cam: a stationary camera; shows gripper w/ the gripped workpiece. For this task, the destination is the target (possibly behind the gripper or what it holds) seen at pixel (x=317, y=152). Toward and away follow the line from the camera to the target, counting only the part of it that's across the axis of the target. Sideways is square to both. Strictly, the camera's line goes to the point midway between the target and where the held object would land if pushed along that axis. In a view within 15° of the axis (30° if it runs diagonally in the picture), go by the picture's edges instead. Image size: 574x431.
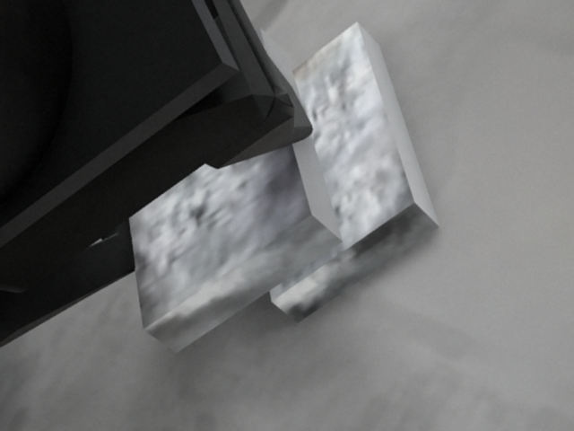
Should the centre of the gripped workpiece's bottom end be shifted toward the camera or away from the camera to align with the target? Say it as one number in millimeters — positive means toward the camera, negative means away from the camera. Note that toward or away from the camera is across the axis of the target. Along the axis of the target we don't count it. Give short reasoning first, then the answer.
Leading end at [234, 195], target at [317, 152]
Gap along the axis ≈ 7.8 mm
Pushed straight on, it lands at [254, 213]
Its miss has a component of 5.0 px away from the camera
Scale that way ≈ 2.08 px/mm
Offset = 5.0 / 2.08 = 2.4 mm
=> +2.4
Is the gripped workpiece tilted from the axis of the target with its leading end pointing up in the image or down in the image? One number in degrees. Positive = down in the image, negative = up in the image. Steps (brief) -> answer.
Leading end at [234, 195]
10 mm back along its center line: [209, 175]
If it were straight, that would be at [209, 173]
The difference has a component of 0.7 px down in the image
At about 4.01 px/mm, that's 0.7 / 4.01 = 0.2 mm
Its rear end leans asin(0.2 / 10) = 1° that way, so its leading end points up in the image
=> -1
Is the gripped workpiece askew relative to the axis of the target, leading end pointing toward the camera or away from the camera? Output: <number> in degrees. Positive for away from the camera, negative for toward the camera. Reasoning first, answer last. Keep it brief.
If it were straight, the gripped workpiece would be seen about 59° from end-on
It's seen about 54° from end-on
Its rear end leans 59 - 54 = 5° toward the camera, so its leading end points away from the camera
=> +5
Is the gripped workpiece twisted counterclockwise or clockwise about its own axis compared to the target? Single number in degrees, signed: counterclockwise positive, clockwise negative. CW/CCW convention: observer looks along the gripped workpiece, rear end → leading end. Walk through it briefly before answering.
Across its leading end, its midline runs from [159, 248] to [313, 140]
Matched to the target, that would run from [159, 249] to [312, 140]
So it's rolled about 0°
=> 0
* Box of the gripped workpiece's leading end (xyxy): [145, 54, 342, 353]
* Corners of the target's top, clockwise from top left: [237, 111], [357, 20], [416, 201], [270, 302]
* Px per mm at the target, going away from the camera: 2.1
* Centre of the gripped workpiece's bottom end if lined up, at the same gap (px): [298, 133]
